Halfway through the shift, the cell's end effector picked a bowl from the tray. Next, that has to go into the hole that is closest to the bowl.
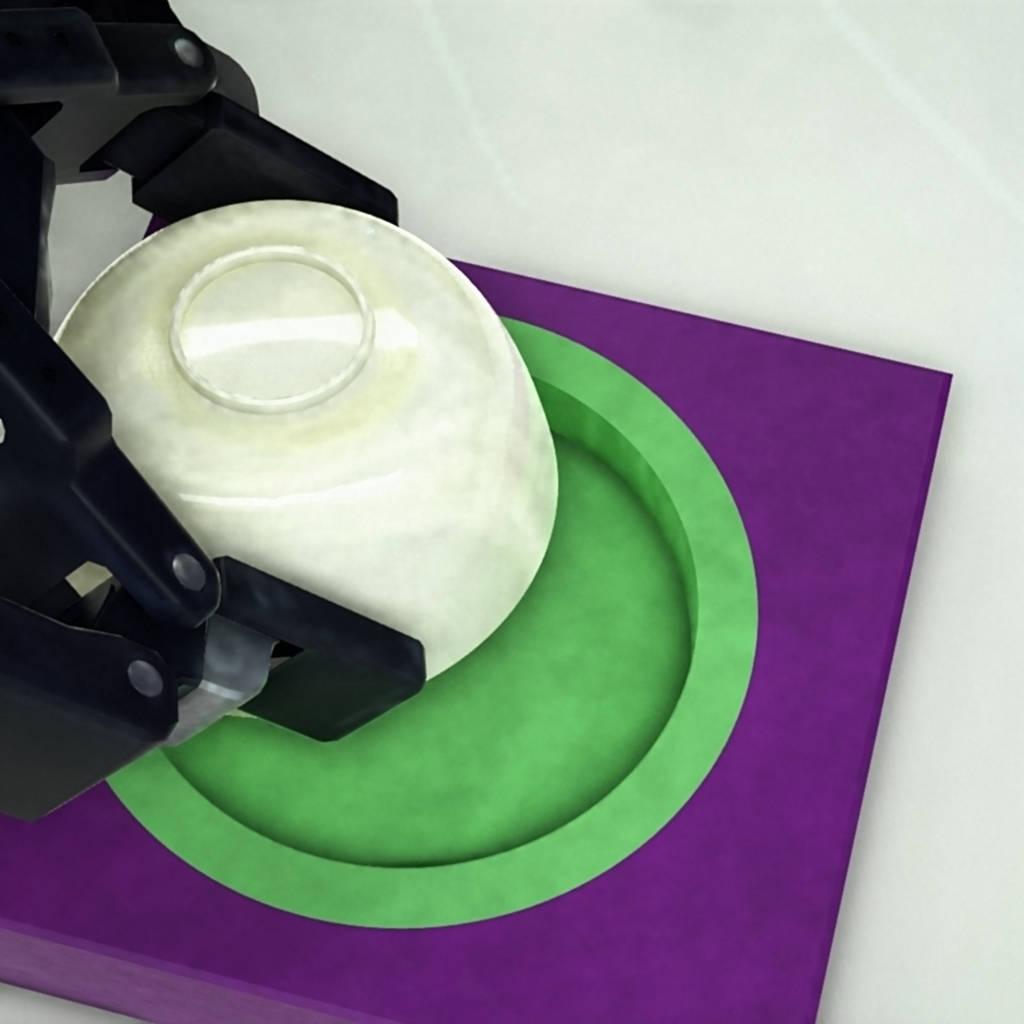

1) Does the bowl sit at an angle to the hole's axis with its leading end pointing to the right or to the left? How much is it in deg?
0°
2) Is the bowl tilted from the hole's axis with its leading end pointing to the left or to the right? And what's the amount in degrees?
0°
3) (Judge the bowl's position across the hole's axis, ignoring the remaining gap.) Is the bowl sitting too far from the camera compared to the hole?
Yes
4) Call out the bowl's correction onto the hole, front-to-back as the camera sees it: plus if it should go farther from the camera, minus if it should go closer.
-17 mm
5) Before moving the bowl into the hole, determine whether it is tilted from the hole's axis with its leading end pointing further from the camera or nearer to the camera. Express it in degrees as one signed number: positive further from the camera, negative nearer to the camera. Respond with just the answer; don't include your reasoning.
-4
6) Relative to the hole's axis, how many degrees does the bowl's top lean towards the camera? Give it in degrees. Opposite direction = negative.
-4
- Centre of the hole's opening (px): [408, 595]
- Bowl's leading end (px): [286, 482]
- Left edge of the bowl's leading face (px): [8, 495]
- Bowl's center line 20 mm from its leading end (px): [280, 400]
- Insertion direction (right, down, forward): [-0.03, 0.51, 0.86]
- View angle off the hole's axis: 29°
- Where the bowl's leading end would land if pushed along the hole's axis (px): [288, 502]
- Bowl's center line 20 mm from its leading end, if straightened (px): [279, 408]
